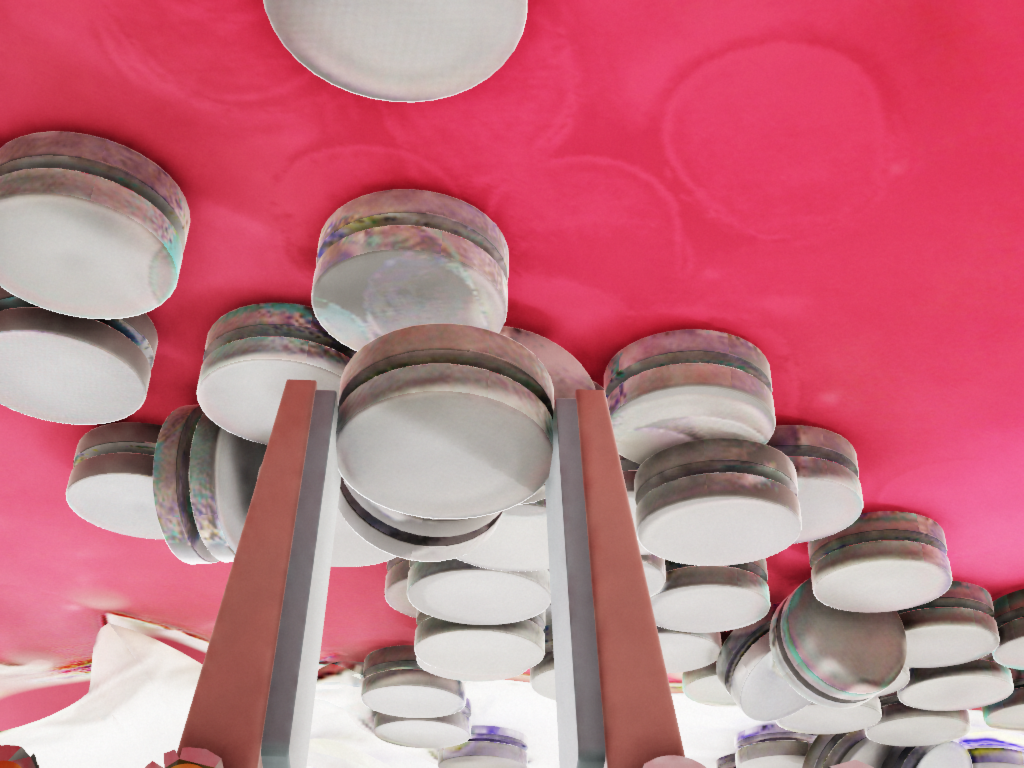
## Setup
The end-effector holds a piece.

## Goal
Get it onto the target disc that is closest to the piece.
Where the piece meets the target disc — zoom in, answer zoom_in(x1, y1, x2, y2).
zoom_in(230, 70, 700, 540)
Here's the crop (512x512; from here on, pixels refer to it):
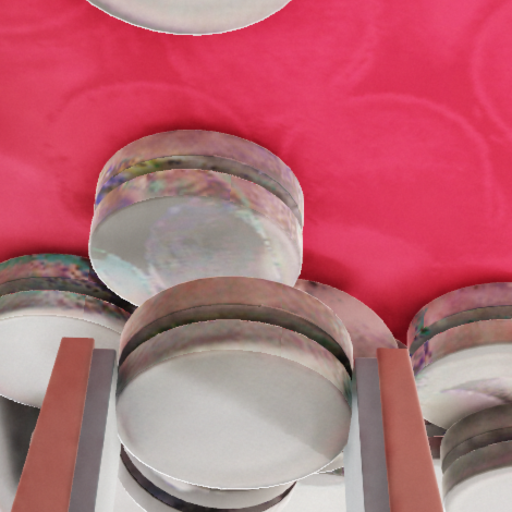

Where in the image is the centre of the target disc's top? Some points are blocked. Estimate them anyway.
[195, 262]

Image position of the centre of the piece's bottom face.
[236, 351]

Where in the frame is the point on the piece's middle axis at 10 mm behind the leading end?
[234, 408]

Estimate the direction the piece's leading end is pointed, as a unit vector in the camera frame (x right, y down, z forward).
[0.00, -0.78, 0.63]

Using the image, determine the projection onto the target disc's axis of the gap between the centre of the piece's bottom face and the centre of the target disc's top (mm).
20 mm

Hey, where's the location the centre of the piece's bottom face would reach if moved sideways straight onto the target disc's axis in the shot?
[185, 375]

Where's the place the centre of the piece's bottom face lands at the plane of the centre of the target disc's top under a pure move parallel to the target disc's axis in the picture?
[244, 236]

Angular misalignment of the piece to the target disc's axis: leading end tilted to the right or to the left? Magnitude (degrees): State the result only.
Left, 0.5 deg

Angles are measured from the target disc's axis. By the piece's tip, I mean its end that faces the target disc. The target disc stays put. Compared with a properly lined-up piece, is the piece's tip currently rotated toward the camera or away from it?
The tip is rotated 6.5° away from the camera.

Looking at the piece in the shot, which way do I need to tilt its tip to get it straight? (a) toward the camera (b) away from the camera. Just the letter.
a

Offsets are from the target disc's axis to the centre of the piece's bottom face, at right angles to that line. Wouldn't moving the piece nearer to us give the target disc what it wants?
No

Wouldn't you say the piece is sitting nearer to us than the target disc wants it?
Yes

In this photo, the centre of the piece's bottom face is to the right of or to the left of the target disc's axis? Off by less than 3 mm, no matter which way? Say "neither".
Right

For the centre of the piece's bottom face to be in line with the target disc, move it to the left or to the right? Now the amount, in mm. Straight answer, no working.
Left, 7 mm
